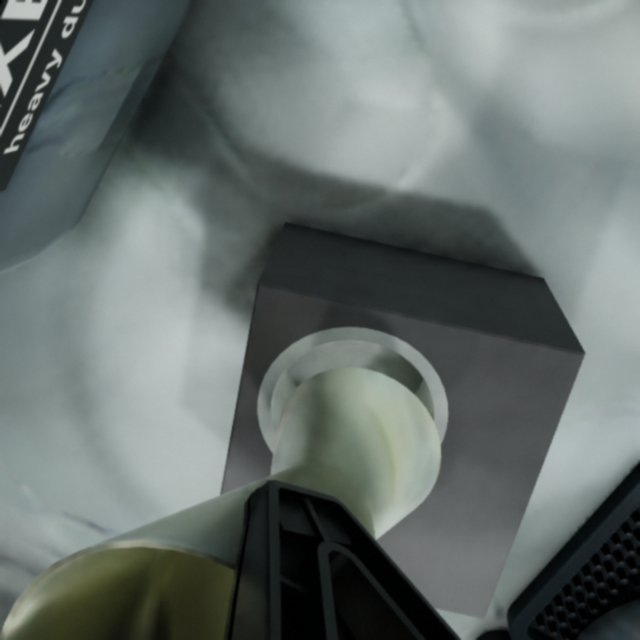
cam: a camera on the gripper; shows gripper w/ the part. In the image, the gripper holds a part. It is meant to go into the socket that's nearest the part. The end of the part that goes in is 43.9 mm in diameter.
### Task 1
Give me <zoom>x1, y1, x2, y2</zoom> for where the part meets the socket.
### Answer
<zoom>200, 220, 540, 560</zoom>
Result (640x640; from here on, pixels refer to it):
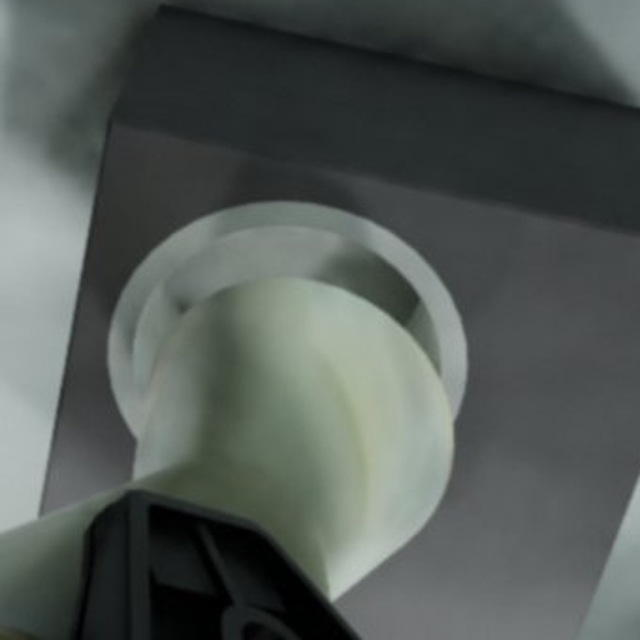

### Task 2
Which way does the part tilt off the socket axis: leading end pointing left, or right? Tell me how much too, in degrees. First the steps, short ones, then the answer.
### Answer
Leading end at (293, 428)
20 mm back along its center line: (256, 494)
If it were straight, that would be at (287, 515)
The difference has a component of 32.8 px left
At about 8.0 px/mm, that's 32.8 / 8.0 = 4.1 mm
Its tail end leans asin(4.1 / 20) = 12° that way, so its leading end points right
Final answer: Right, 12°

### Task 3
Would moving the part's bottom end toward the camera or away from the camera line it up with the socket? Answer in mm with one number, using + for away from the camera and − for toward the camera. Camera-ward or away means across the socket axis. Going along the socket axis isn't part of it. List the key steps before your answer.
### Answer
Leading end at (293, 428), socket at (285, 365)
Gap along the axis ≈ 25.0 mm
Pushed straight in, it lands at (300, 340)
Its miss has a component of 26.7 px toward the camera
Scale that way ≈ 5.65 px/mm
Offset = 26.7 / 5.65 = 4.7 mm
Final answer: +4.7

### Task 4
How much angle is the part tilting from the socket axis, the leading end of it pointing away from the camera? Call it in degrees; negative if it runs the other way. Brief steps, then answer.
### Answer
Leading end at (293, 428)
20 mm back along its center line: (256, 494)
If it were straight, that would be at (287, 515)
The difference has a component of 15.4 px toward the camera
At about 6.65 px/mm, that's 15.4 / 6.65 = 2.3 mm
Its tail end leans asin(2.3 / 20) = 7° that way, so its leading end points away from the camera
Final answer: +7

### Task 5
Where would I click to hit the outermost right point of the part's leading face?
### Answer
(453, 457)

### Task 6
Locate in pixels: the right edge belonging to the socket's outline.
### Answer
(440, 379)

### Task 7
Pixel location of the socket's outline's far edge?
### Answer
(275, 494)

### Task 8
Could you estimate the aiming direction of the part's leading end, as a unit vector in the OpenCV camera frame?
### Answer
[0.28, -0.26, 0.93]

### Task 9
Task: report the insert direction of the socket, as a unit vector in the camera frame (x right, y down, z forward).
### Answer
[0.08, -0.39, 0.92]

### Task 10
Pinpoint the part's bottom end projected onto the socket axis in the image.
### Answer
(277, 456)
